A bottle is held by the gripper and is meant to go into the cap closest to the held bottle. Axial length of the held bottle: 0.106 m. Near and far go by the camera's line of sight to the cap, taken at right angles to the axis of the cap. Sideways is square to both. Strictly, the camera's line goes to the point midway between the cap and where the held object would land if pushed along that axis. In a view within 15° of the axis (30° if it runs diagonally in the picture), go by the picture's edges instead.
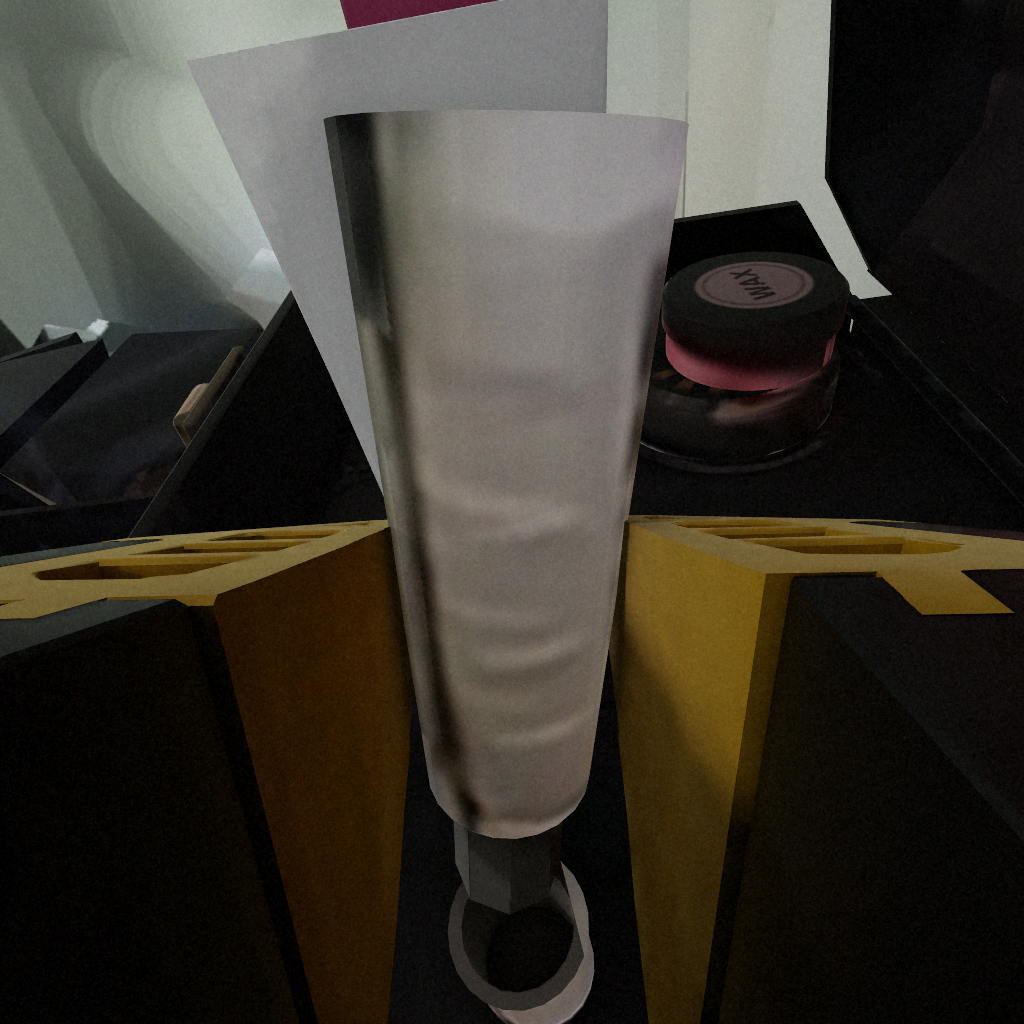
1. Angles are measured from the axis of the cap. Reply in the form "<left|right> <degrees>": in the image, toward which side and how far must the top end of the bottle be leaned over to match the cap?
left 13.4
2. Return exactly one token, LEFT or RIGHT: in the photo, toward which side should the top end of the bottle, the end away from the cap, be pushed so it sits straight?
LEFT
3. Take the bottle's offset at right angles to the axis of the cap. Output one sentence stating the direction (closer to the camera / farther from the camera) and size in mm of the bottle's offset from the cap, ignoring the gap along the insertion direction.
The bottle is 6.8 mm farther from the camera.
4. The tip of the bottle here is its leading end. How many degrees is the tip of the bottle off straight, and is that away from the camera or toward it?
9.1°, toward the camera
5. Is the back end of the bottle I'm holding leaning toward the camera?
No.
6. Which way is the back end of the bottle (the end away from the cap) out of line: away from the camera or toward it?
Away from the camera
